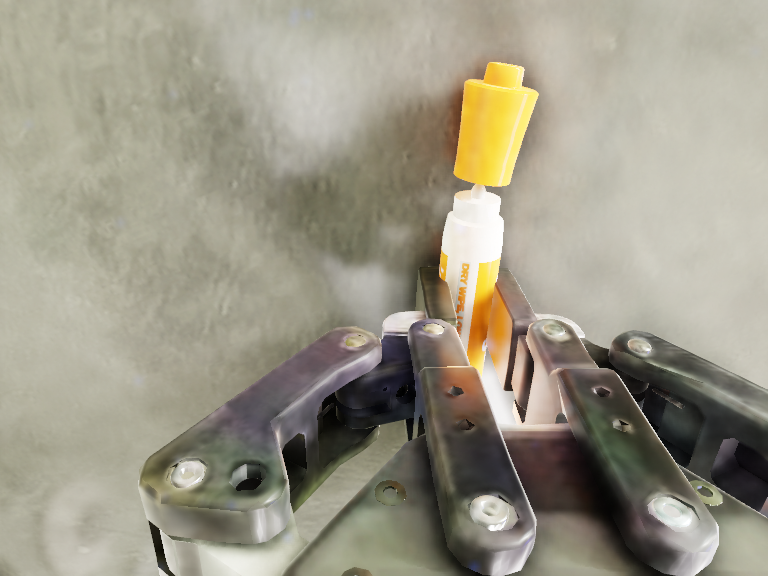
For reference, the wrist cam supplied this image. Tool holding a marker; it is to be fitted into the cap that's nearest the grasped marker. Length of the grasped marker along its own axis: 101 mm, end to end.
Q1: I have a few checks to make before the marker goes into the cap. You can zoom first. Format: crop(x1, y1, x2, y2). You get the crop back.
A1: crop(340, 120, 550, 330)
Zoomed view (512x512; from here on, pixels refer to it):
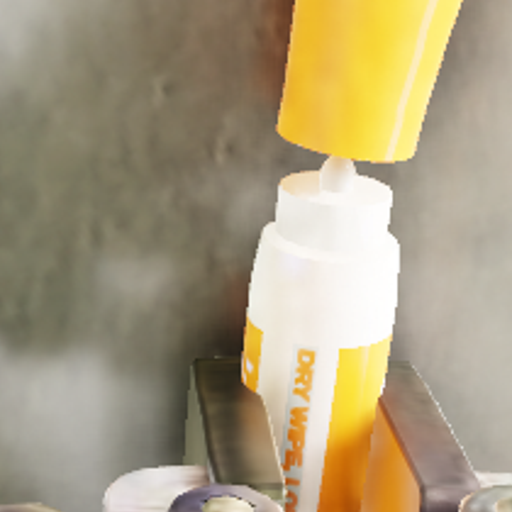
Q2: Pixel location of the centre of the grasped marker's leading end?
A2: [340, 154]
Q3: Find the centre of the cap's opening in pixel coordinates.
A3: [345, 140]
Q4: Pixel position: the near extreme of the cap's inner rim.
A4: [341, 155]
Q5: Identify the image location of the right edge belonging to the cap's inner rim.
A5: [407, 152]
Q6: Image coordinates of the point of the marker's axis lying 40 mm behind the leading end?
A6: [300, 463]
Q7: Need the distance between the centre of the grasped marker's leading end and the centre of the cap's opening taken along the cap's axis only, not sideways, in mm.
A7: 2 mm
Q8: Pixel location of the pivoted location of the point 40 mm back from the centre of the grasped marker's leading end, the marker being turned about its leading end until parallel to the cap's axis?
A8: [271, 463]
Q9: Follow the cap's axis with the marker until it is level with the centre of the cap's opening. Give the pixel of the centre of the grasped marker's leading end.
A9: [343, 140]
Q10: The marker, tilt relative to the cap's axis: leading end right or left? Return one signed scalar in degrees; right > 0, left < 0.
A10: -5
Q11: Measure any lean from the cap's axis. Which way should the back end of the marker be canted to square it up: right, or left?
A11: It should be canted left.
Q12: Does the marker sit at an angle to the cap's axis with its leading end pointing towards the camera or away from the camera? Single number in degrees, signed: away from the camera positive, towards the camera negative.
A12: -2
